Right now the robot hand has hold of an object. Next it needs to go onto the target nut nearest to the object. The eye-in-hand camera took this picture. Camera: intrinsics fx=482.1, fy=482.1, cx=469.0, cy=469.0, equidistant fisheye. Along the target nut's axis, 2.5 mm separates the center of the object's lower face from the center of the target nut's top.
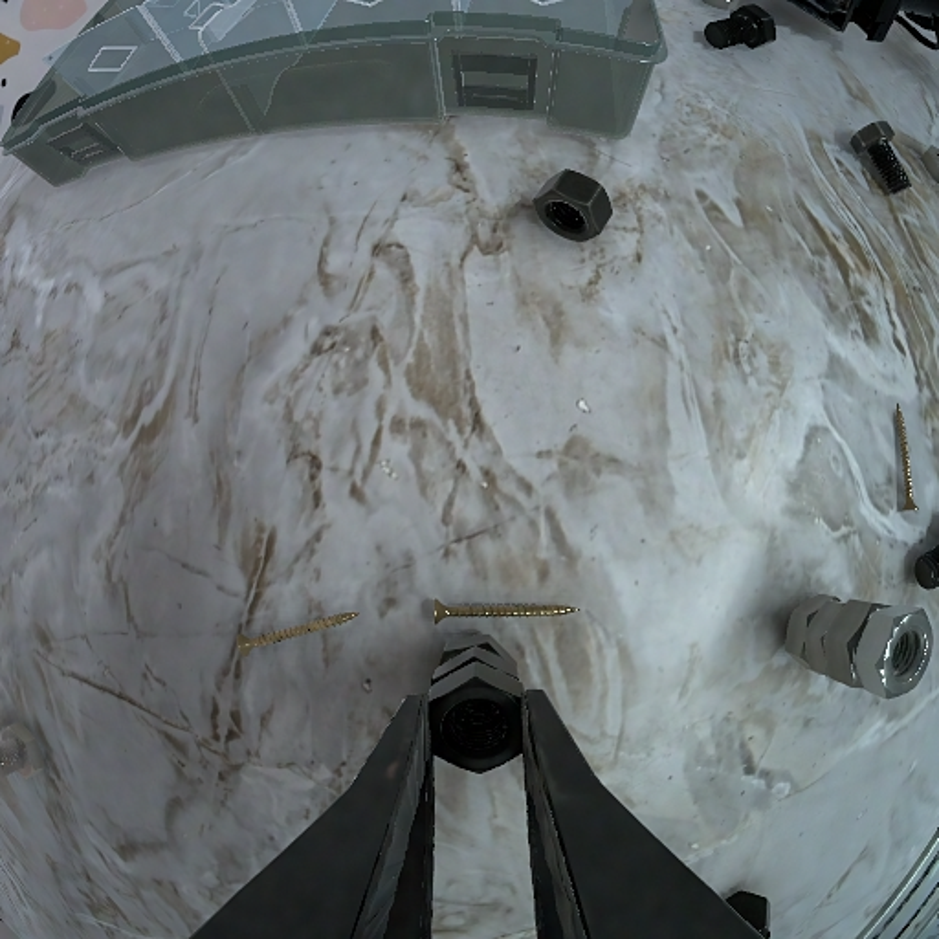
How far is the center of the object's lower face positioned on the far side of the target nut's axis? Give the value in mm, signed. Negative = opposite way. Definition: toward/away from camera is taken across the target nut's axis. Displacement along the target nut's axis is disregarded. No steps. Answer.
0

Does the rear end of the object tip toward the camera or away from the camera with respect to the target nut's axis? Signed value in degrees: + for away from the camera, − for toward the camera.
2
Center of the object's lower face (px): (478,707)
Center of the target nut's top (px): (475,704)
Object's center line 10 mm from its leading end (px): (477,725)
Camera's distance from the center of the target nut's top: 11.8 cm
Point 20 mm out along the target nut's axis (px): (471,739)
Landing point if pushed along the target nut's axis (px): (478,703)
